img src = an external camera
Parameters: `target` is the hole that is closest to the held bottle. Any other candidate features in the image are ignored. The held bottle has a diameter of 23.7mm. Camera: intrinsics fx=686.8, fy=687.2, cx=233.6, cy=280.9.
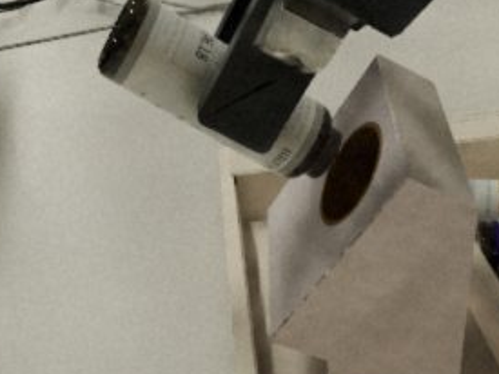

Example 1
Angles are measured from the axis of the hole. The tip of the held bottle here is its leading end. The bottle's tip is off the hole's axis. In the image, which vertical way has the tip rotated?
Down
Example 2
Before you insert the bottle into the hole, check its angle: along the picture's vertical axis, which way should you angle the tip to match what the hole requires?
Up
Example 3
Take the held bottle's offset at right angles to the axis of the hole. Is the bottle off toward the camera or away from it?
away
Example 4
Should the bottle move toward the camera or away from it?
toward
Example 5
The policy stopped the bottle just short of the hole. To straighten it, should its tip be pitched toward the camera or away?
Its tip should be pitched toward the camera.
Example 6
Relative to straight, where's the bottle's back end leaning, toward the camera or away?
It's leaning toward the camera.
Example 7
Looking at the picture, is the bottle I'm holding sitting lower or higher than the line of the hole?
higher
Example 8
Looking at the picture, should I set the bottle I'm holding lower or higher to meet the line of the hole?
lower
